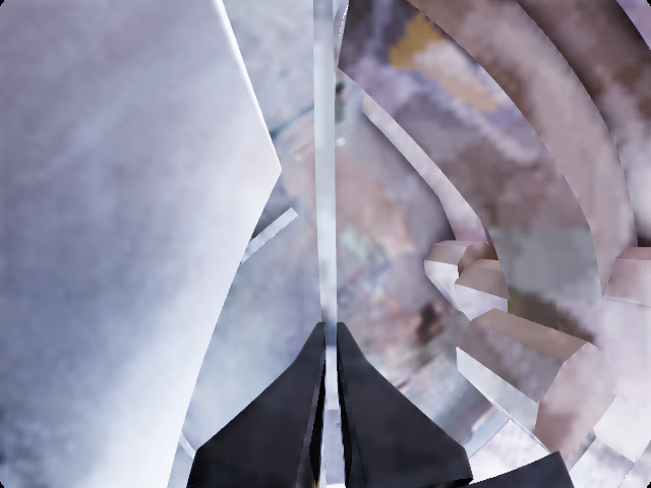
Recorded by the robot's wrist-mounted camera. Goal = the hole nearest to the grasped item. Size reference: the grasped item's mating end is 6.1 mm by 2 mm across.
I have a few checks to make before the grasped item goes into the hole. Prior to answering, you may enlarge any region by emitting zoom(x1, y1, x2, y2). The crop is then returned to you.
zoom(260, 350, 370, 460)
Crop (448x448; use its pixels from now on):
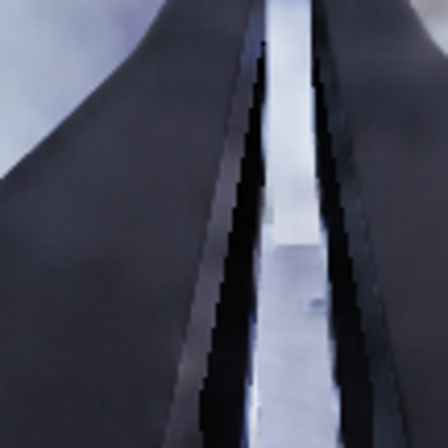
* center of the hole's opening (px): (344, 284)
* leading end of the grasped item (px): (298, 238)
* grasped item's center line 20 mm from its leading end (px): (297, 149)
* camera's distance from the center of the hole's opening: 16.3 cm
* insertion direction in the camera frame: [0.02, 0.90, 0.43]
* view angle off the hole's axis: 28 deg
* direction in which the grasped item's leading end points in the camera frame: [0.03, 0.92, 0.39]
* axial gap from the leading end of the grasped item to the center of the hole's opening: 8.3 mm
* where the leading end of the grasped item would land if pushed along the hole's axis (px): (298, 267)
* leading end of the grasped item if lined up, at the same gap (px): (346, 255)
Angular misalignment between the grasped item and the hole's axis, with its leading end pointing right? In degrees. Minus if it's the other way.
0
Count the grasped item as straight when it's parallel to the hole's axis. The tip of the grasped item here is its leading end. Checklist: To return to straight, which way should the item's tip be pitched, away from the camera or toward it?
The tip should be pitched 3° away from the camera.
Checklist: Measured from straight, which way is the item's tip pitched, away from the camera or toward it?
The tip is pitched 3° toward the camera.
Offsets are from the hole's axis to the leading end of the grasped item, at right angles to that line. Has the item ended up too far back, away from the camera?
Yes
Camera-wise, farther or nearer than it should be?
Farther
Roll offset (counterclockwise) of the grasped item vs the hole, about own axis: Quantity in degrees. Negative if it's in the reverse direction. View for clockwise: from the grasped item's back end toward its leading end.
-5
